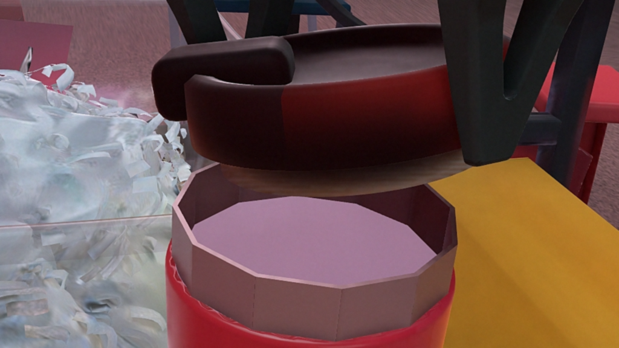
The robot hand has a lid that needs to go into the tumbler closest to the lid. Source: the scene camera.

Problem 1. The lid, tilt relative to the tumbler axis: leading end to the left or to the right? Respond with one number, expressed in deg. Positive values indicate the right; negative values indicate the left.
12
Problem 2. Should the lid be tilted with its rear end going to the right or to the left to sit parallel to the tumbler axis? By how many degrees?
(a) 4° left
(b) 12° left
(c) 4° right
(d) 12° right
d
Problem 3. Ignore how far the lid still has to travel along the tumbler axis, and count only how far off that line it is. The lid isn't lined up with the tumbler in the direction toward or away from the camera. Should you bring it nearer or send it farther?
Nearer
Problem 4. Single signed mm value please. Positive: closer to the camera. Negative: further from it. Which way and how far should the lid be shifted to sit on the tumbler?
2.4
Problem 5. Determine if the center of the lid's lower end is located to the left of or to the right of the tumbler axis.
Right
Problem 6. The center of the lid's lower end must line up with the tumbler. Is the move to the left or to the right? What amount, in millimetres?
Left, 8.8 mm
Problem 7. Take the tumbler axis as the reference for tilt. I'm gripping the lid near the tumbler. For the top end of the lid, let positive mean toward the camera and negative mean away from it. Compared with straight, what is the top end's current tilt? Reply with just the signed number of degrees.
-8
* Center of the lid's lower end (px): [357, 150]
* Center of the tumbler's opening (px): [317, 207]
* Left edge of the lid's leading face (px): [223, 162]
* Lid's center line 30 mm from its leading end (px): [345, 37]
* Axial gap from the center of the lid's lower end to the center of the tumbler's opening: 17.3 mm
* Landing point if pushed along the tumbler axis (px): [350, 207]
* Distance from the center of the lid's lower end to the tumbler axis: 9.2 mm
